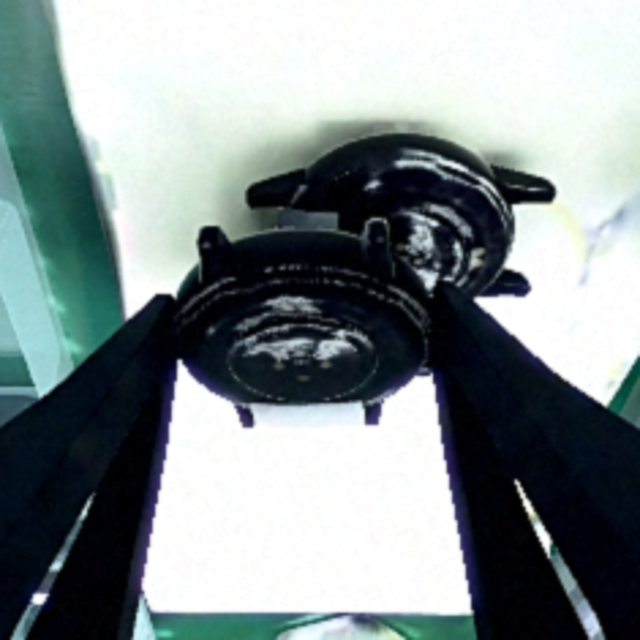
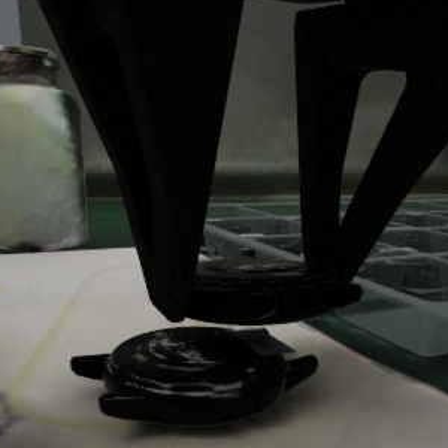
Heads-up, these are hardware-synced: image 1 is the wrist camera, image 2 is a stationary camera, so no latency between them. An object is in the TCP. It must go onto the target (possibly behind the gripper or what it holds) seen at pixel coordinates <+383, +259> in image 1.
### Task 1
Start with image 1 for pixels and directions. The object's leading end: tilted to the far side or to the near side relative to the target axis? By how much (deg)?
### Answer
5° to the near side
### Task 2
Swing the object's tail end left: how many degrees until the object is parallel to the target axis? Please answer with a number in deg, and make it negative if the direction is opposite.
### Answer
-1
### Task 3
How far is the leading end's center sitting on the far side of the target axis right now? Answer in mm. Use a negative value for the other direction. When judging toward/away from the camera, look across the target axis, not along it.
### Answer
+3
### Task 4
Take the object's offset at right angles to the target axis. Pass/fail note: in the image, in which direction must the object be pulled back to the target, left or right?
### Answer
Right
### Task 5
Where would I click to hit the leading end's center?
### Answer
(302, 304)
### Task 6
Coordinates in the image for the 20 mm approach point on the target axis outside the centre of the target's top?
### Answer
(398, 352)
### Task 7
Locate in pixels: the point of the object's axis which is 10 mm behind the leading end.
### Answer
(302, 354)
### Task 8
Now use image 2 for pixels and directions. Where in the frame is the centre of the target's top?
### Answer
(208, 344)
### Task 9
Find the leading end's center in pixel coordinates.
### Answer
(252, 308)
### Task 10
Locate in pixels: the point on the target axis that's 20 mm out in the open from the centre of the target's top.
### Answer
(208, 265)
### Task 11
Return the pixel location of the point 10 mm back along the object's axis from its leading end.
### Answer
(252, 271)
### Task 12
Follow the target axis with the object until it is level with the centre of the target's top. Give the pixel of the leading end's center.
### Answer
(252, 331)
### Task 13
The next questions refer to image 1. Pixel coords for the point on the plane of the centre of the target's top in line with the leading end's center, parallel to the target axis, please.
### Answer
(302, 278)
